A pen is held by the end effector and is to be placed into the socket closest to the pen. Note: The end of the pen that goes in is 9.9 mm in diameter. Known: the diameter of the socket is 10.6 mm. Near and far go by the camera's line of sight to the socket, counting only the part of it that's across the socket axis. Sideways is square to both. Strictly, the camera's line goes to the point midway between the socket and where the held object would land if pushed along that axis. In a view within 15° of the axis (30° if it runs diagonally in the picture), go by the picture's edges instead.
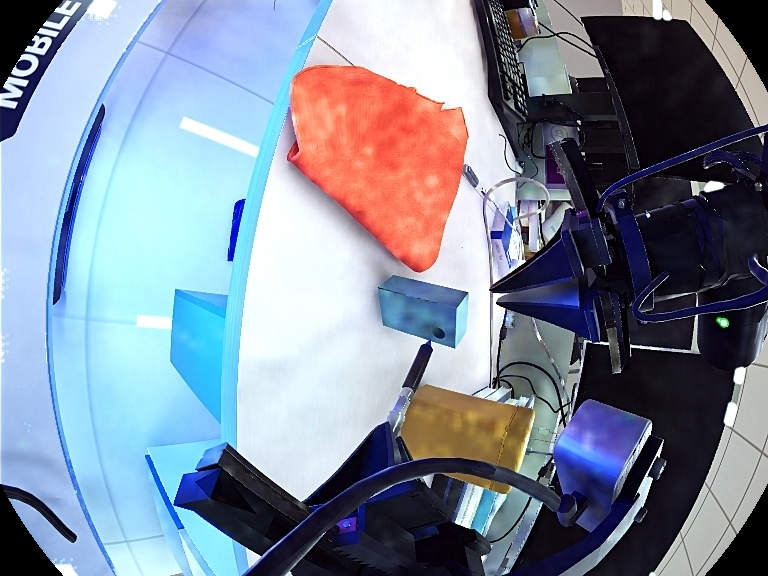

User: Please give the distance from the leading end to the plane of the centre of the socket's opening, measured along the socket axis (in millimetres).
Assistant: 6
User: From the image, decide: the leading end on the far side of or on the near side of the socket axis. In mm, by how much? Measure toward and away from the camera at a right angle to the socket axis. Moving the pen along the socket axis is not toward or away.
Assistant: 5 mm to the far side
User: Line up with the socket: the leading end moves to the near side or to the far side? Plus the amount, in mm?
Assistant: 5 mm to the near side
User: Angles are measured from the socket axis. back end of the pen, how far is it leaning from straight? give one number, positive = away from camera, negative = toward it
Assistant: -6°
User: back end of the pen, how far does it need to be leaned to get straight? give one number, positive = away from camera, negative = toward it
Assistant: +6°
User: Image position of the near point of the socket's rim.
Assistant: (441, 329)
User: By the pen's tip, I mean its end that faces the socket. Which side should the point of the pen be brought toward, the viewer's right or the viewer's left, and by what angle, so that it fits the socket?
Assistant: The viewer's right, 11°
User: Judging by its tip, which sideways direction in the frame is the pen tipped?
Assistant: Left
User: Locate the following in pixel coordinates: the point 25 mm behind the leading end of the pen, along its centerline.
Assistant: (420, 362)
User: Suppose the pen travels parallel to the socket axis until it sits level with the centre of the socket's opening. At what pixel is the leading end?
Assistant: (433, 335)
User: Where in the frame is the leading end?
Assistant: (430, 339)
